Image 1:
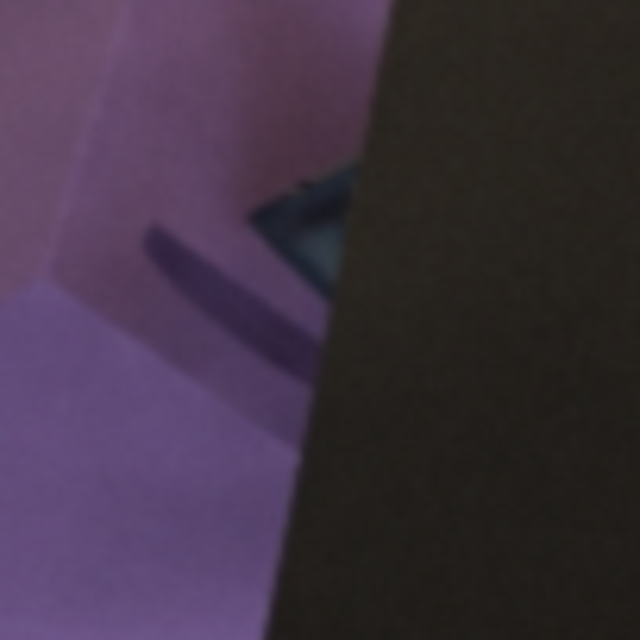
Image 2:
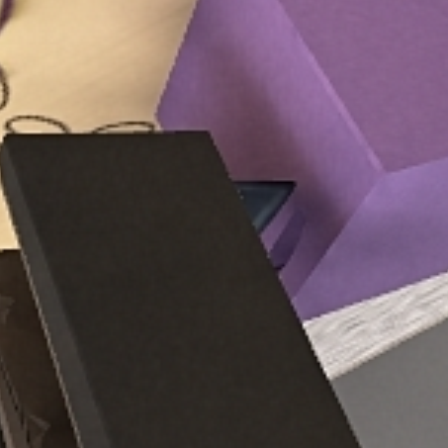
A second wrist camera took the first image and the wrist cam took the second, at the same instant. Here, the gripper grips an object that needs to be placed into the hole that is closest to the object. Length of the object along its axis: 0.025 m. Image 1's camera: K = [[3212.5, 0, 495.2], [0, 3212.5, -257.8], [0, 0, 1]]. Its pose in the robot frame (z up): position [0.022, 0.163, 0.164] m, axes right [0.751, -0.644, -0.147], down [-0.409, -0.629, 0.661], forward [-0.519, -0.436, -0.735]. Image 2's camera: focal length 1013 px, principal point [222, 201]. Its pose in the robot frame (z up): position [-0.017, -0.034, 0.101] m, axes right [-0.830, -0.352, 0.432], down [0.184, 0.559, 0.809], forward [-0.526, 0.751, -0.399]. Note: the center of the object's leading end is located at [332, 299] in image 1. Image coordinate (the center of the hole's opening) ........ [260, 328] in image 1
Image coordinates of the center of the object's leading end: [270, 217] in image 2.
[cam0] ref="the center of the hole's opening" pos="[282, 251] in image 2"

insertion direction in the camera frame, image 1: [-0.70, 0.46, 0.55]
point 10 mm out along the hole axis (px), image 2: [220, 270]
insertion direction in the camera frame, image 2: [0.86, -0.23, 0.47]
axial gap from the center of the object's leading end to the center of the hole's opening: 1.2 mm
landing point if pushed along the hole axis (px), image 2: [277, 215]
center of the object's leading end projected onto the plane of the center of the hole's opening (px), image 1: [318, 307]

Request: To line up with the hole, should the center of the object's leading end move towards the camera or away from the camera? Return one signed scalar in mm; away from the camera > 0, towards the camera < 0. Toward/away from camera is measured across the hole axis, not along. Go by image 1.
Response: -5.2

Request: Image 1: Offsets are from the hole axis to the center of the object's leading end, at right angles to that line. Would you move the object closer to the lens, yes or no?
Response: Yes

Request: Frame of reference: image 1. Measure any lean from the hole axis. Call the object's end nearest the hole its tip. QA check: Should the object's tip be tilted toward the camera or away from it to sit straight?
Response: The tip should be tilted 13.0° away from the camera.

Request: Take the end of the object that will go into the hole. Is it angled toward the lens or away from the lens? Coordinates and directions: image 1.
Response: Toward the lens

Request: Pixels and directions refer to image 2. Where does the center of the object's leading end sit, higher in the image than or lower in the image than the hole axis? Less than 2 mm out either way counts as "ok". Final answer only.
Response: higher
